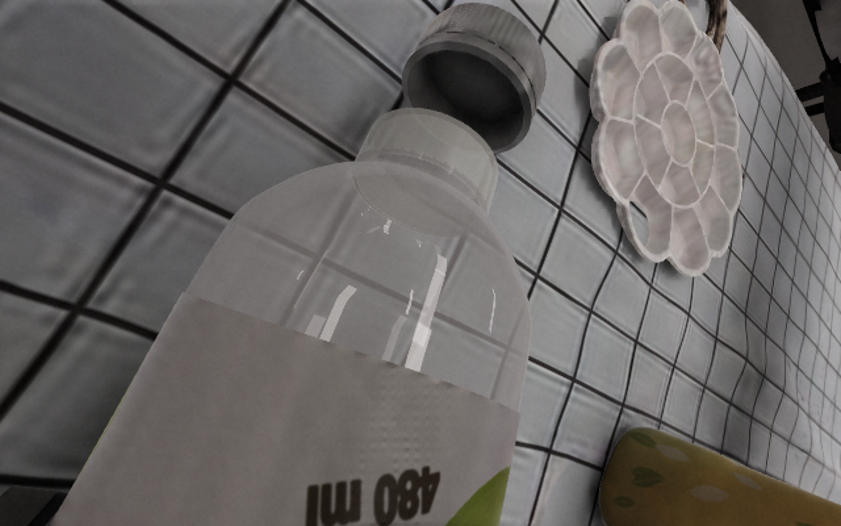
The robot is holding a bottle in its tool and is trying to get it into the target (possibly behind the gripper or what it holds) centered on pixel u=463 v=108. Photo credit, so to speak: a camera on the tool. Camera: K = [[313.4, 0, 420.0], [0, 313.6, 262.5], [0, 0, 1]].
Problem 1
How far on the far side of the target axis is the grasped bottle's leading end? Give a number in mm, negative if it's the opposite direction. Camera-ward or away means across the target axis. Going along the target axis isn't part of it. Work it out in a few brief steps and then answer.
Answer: Leading end at [431, 164], target at [463, 108]
Gap along the axis ≈ 26.3 mm
Pushed straight in, it lands at [467, 91]
Its miss has a component of 17.2 px towards the camera
Scale that way ≈ 2.45 px/mm
Offset = 17.2 / 2.45 = 7.0 mm
So: -7.0
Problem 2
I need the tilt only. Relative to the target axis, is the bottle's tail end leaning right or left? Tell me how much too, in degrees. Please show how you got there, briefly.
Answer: Leading end at [431, 164]
50 mm back along its center line: [361, 343]
If it were straight, that would be at [346, 337]
The difference has a component of 15.6 px right
At about 4.43 px/mm, that's 15.6 / 4.43 = 3.5 mm
Its tail end leans asin(3.5 / 50) = 4° that way, so its leading end points left
So: Right, 4 degrees
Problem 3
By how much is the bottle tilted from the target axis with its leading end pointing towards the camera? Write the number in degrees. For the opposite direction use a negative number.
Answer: -8
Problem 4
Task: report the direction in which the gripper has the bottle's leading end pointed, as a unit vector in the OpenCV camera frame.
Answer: [0.32, -0.88, 0.34]
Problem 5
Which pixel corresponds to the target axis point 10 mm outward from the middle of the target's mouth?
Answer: [450, 133]
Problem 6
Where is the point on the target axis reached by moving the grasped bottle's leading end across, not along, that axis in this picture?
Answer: [429, 177]
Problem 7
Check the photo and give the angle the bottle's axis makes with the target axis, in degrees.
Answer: 9 degrees
